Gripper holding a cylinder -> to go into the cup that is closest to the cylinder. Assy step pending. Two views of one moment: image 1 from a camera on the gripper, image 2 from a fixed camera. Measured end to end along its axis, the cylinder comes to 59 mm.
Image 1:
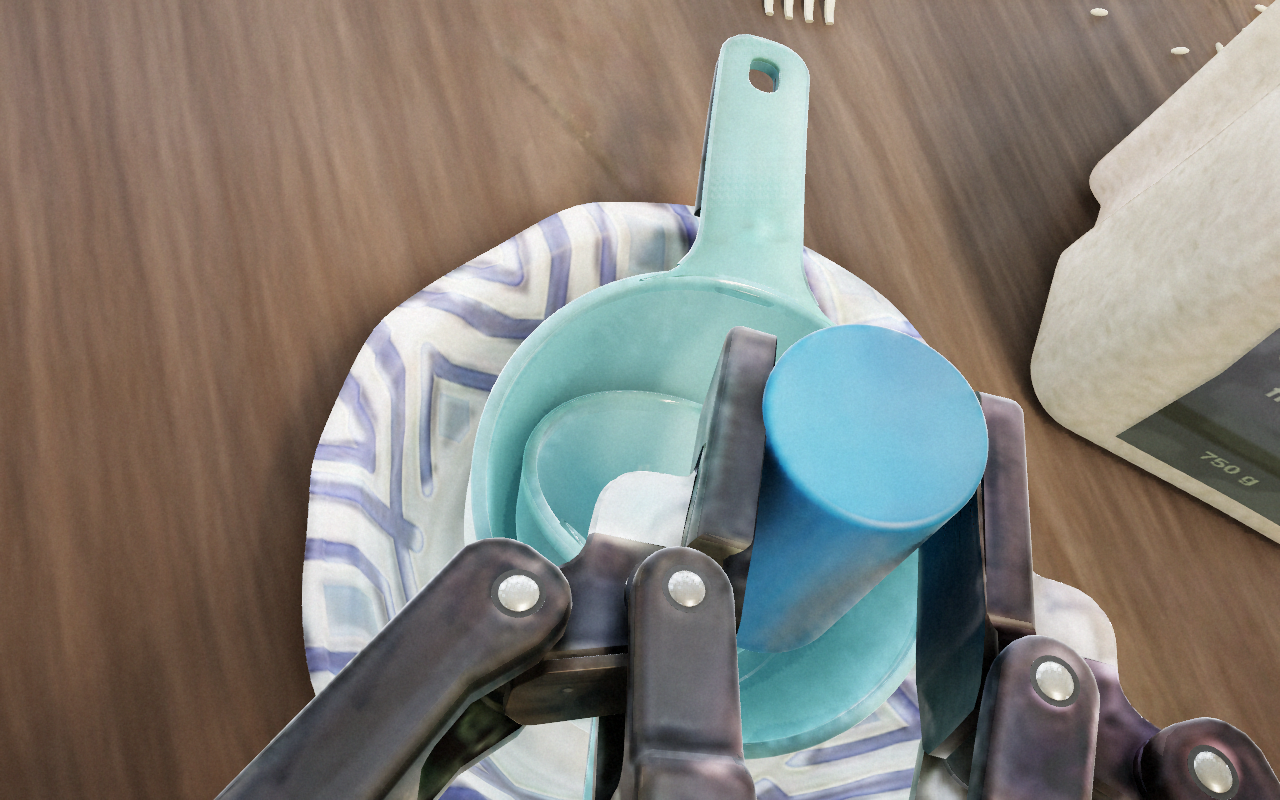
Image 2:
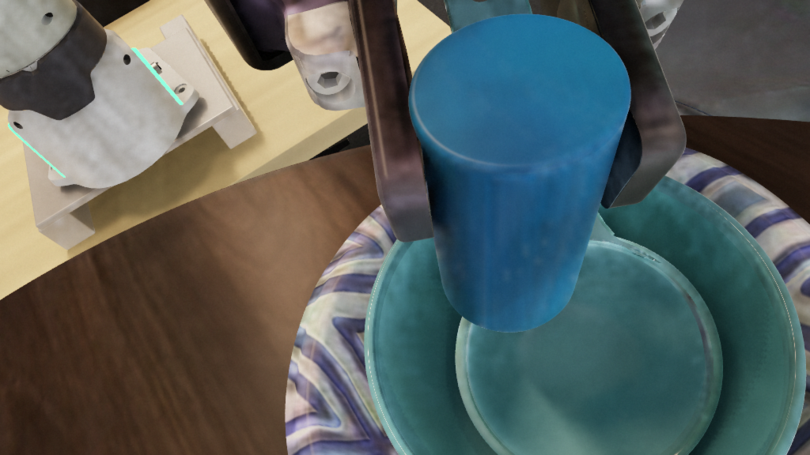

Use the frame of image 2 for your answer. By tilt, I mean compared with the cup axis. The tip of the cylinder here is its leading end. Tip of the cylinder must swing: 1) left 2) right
2

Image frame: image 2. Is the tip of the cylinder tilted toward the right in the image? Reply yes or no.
no

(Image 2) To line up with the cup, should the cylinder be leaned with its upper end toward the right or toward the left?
Its upper end should be leaned toward the left.

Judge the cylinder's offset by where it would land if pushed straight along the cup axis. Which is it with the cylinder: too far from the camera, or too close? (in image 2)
Too far from the camera, 11.6 mm.

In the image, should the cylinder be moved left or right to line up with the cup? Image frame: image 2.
Right

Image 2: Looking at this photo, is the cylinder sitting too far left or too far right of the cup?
It's sitting too far left.

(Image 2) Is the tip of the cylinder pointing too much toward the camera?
No
